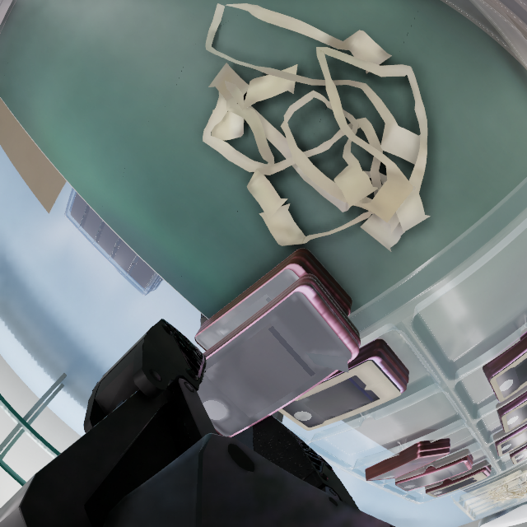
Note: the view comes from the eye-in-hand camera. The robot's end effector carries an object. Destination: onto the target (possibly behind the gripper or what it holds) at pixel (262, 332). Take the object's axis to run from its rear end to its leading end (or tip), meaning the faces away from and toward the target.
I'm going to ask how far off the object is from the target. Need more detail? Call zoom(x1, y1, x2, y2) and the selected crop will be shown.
zoom(90, 200, 390, 500)
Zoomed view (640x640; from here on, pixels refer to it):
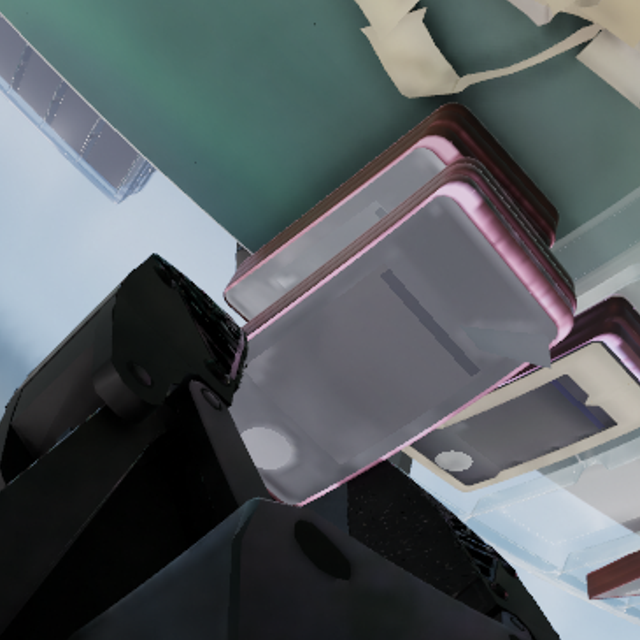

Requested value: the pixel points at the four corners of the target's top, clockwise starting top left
[213, 290], [438, 128], [555, 264], [319, 384]

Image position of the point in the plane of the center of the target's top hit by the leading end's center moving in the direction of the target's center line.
[388, 292]

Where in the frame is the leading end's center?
[374, 339]

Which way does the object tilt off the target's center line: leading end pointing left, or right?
left

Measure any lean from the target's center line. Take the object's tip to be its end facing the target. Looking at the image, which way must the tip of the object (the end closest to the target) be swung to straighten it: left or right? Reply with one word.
right

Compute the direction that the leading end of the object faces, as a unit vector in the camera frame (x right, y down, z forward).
[0.05, -0.11, 0.99]

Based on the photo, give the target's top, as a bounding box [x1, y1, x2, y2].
[213, 128, 555, 384]

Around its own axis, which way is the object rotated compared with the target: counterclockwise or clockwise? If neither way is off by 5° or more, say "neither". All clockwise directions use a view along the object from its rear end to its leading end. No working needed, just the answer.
neither

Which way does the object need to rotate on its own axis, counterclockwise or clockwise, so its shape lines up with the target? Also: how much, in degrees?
counterclockwise, 1°

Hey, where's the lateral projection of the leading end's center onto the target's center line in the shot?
[350, 329]

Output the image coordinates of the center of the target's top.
[367, 282]

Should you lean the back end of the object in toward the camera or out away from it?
away

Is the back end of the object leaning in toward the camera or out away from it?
toward
